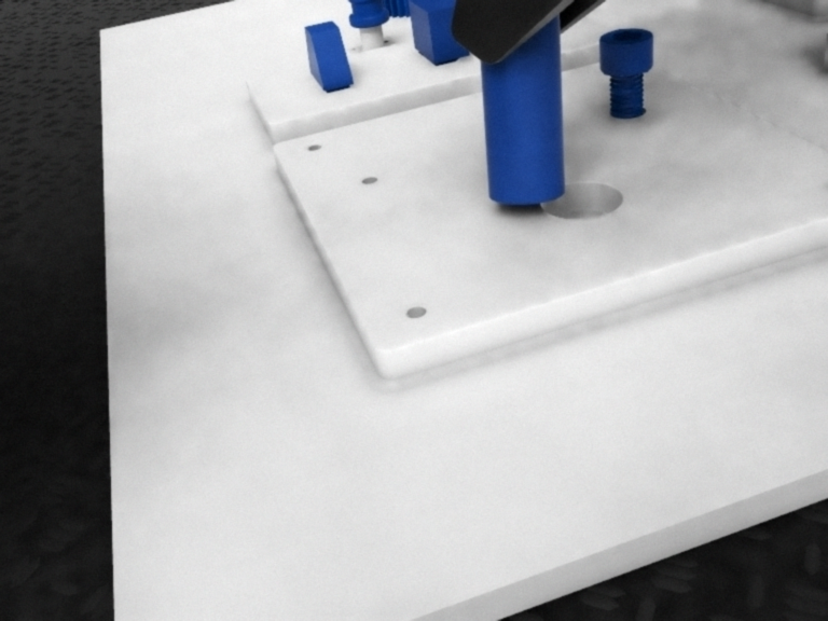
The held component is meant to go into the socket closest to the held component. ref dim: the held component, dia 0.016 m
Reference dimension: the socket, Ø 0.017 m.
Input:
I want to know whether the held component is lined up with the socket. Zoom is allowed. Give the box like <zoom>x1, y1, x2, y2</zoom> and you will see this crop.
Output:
<zoom>390, 10, 680, 300</zoom>
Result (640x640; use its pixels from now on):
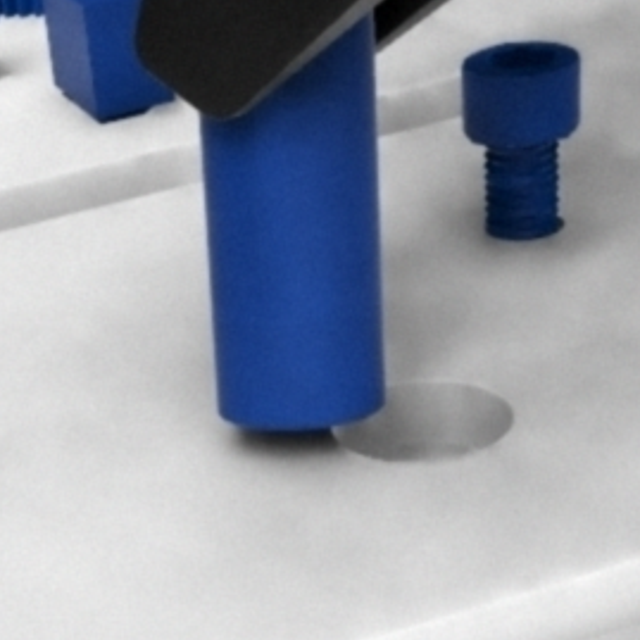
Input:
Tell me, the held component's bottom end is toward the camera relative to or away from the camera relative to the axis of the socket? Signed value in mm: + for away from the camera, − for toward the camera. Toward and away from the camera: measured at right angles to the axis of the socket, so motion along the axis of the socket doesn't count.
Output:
-3
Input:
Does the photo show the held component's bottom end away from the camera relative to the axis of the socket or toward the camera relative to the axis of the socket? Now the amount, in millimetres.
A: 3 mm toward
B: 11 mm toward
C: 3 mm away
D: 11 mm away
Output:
A
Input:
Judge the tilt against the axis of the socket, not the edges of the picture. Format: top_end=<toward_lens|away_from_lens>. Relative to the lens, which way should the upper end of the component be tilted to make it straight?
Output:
top_end=toward_lens
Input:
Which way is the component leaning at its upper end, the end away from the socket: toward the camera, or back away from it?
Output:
Back away from it
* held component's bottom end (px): (301, 410)
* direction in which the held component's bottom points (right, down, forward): [0.09, 0.93, 0.35]
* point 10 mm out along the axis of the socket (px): (417, 323)
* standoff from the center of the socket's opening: 3 mm
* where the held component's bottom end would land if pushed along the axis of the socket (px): (304, 443)
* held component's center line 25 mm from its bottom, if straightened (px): (281, 157)
